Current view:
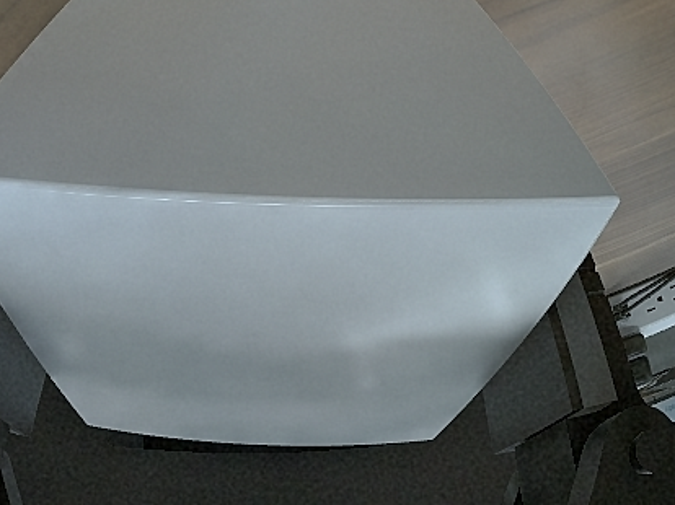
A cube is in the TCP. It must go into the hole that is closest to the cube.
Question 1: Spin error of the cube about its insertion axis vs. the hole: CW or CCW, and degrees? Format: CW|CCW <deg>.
CW 3.1
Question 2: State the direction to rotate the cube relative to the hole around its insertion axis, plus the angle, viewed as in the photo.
counterclockwise, 3.1°
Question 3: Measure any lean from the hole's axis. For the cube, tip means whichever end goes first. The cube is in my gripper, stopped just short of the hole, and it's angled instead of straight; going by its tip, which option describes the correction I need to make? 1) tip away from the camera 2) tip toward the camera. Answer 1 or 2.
1
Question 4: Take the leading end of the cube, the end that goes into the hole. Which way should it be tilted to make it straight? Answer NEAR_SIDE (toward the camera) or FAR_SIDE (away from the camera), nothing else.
FAR_SIDE
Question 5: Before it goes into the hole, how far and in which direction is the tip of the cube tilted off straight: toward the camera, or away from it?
11.3° toward the camera
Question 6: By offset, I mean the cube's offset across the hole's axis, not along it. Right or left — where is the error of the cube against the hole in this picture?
Right
